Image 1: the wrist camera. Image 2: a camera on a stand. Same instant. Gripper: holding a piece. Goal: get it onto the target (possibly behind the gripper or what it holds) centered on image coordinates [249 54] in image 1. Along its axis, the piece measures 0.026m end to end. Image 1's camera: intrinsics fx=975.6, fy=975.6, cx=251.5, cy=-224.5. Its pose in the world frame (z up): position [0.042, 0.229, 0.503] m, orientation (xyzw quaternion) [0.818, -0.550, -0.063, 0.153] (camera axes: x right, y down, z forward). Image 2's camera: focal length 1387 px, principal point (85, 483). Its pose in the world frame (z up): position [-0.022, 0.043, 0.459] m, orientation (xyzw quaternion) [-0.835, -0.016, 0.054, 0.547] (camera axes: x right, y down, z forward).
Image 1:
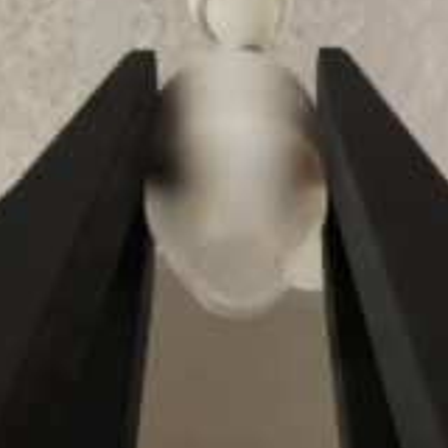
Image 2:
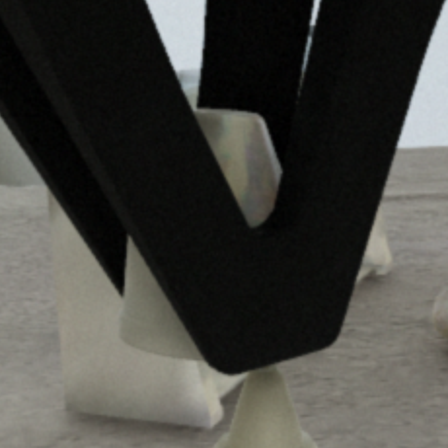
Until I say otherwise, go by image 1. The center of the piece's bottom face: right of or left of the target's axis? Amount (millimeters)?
Left, 2.5 mm
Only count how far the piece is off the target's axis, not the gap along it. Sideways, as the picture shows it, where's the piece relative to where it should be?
Too far left
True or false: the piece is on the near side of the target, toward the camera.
False
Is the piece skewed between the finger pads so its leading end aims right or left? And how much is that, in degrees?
Left, 2°
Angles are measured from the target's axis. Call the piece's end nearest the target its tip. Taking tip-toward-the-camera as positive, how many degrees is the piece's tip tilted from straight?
-9 degrees
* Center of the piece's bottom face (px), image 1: (233, 126)
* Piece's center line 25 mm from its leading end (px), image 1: (239, 272)
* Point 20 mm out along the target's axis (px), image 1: (262, 175)
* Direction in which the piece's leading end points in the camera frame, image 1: [-0.04, -0.17, 0.98]
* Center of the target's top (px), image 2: (264, 367)
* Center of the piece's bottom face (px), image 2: (200, 341)
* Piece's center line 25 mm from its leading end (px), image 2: (221, 118)
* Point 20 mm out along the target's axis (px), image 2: (261, 196)
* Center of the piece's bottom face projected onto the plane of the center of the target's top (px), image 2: (202, 372)
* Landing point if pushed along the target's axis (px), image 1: (232, 105)
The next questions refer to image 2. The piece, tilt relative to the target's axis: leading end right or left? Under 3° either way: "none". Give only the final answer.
Left
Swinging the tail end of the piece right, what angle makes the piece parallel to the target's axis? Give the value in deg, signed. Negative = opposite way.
-7
